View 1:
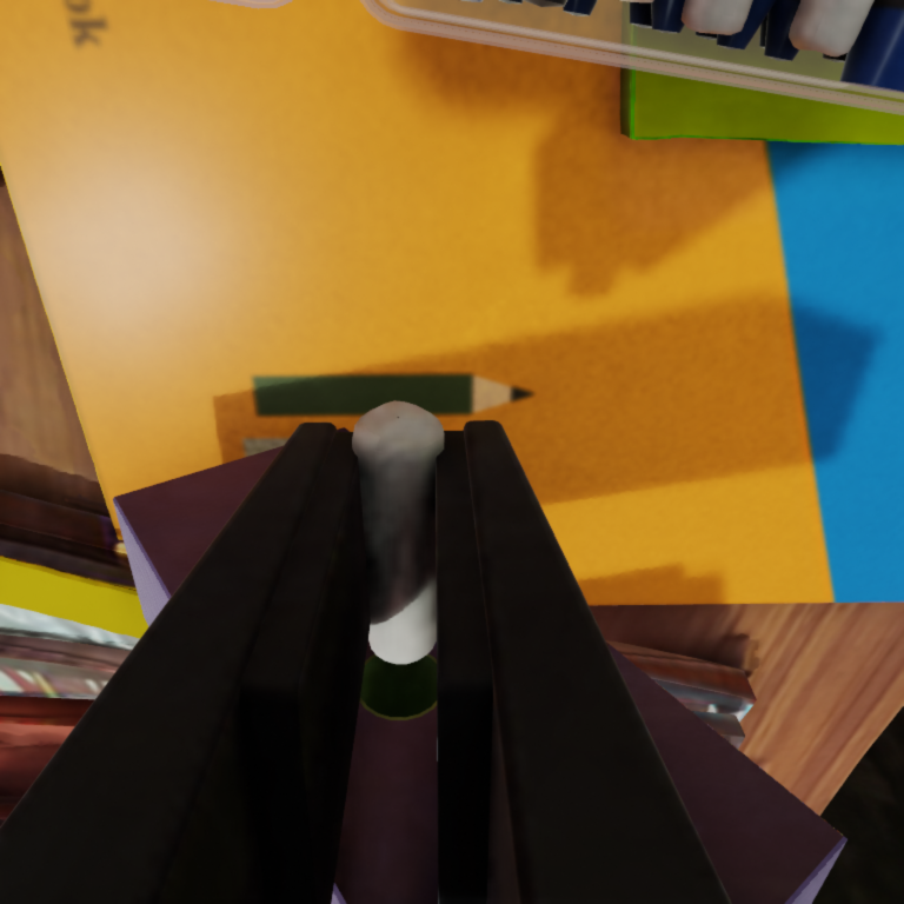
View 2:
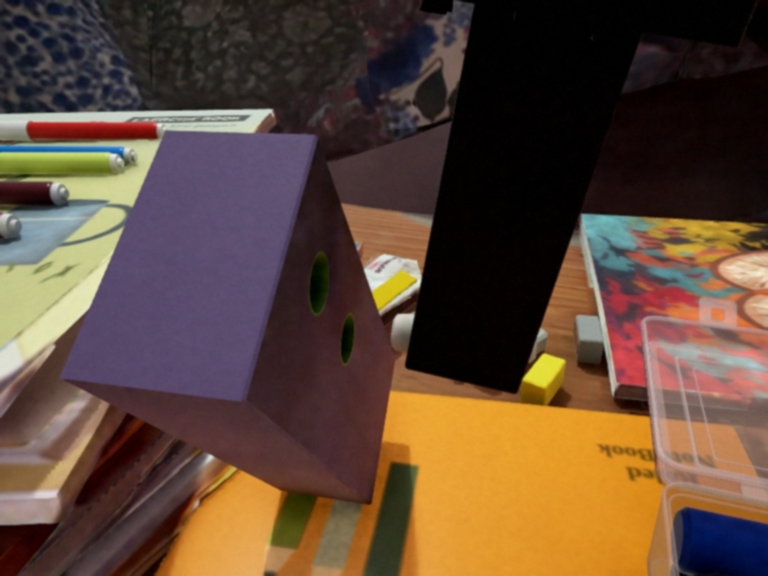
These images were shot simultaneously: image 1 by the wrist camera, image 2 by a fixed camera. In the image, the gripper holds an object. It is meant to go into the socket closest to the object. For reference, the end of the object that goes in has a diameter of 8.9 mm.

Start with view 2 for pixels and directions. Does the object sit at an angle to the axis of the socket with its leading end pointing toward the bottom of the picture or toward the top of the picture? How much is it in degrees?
down, 1°
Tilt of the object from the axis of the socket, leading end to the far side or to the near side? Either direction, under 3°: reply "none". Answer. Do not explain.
none
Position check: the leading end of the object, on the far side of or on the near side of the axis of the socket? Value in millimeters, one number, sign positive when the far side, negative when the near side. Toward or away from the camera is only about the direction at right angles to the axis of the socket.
-2.2
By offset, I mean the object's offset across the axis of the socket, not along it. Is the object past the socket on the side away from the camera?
No
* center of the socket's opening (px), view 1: (400, 681)
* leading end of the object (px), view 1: (402, 644)
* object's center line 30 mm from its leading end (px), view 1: (399, 433)
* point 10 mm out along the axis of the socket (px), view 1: (400, 627)
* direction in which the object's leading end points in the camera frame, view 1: [-0.03, 0.85, 0.53]
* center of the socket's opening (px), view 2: (347, 339)
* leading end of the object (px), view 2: (391, 332)
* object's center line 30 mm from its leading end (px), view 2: (528, 342)
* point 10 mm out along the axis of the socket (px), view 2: (389, 343)
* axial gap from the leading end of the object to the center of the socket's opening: 10.4 mm
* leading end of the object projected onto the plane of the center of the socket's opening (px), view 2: (346, 327)
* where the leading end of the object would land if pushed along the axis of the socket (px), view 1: (403, 702)
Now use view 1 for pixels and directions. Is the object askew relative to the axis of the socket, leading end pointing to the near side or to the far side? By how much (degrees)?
far side, 1°
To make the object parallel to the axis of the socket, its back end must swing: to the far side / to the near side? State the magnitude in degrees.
far side, 1°
